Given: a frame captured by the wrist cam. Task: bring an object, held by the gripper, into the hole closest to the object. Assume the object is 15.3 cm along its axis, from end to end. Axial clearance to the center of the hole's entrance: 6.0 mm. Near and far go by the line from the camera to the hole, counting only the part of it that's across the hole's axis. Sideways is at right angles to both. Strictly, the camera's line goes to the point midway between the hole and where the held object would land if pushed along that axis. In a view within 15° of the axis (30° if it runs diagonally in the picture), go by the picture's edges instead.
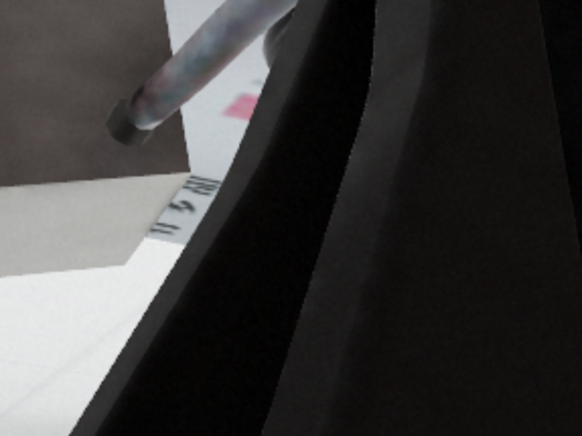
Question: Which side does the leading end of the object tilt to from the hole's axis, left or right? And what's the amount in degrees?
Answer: 7 deg left
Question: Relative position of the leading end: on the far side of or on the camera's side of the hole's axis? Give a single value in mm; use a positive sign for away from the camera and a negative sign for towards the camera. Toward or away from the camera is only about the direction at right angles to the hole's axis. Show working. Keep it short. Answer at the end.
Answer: Leading end at (144, 110), hole at (130, 122)
Gap along the axis ≈ 6.0 mm
Pushed straight in, it lands at (132, 129)
Its miss has a component of 6.0 px towards the camera
Scale that way ≈ 7.86 px/mm
Offset = 6.0 / 7.86 = 0.8 mm
So: -0.8
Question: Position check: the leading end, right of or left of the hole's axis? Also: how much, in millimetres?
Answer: 0.6 mm right
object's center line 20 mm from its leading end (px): (207, 50)
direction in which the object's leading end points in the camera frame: [-0.44, 0.43, 0.79]
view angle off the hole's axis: 25 deg
